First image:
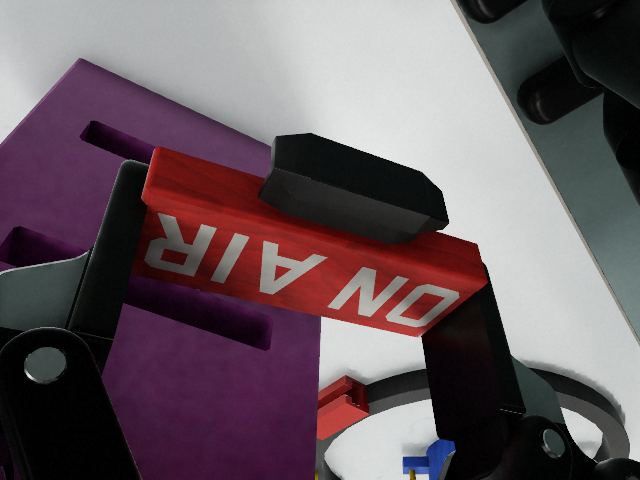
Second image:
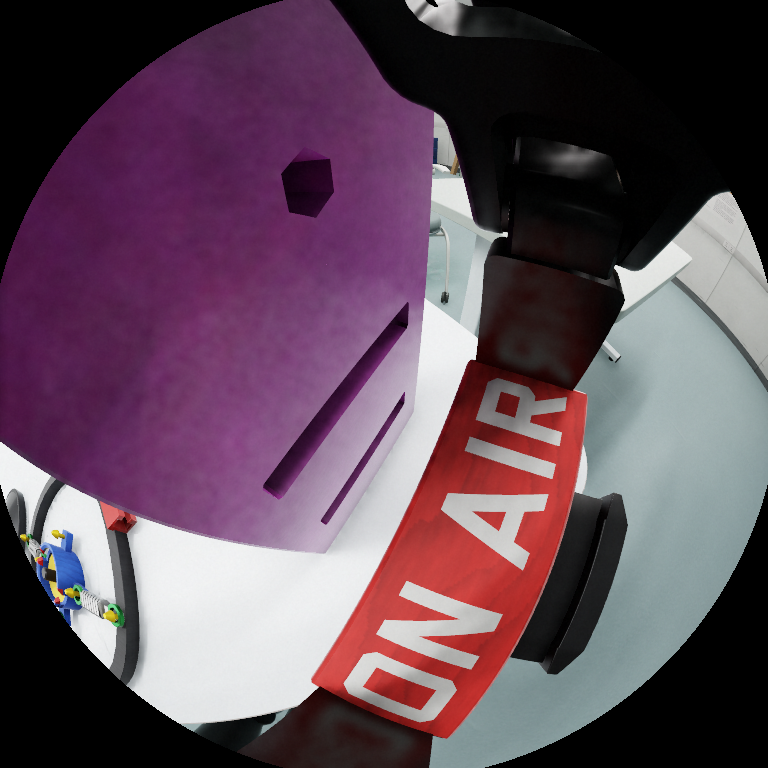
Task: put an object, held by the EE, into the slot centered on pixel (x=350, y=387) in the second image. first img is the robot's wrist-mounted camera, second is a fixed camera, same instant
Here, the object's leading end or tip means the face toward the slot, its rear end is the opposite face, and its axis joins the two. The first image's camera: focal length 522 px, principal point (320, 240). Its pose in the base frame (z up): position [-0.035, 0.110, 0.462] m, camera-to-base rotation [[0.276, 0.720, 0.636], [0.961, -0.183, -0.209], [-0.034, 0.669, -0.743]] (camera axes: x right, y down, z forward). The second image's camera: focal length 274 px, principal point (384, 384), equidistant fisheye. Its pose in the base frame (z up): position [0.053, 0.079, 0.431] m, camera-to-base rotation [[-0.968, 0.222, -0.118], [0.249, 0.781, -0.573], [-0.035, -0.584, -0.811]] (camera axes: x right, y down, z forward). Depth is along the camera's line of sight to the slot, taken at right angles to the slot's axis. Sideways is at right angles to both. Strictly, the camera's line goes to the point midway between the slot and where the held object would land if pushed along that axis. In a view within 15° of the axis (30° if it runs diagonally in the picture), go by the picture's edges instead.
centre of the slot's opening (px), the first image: (148, 291)
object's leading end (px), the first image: (286, 289)
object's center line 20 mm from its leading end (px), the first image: (321, 241)
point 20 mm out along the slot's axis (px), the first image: (170, 244)
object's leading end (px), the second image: (402, 526)
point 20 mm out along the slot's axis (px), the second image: (412, 416)
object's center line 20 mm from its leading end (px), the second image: (501, 563)
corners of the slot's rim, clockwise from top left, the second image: (408, 300), (408, 326), (280, 500), (260, 488)
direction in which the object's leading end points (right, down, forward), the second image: [-0.88, -0.28, 0.38]
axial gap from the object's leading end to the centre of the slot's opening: 31.5 mm
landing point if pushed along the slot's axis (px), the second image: (275, 449)
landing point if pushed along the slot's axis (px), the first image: (236, 357)

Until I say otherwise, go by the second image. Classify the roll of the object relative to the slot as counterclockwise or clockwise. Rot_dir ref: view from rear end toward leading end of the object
counterclockwise

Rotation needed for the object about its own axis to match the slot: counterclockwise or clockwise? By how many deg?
7 deg clockwise

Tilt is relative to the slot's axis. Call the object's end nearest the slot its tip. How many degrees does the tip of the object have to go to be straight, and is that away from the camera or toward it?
6°, toward the camera

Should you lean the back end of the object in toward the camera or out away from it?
away

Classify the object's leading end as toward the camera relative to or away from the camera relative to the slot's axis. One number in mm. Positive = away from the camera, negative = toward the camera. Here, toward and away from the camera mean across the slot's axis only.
-19.6

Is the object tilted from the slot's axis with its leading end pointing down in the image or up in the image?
down

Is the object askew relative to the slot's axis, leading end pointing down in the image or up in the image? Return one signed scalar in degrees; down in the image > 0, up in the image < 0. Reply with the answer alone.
5
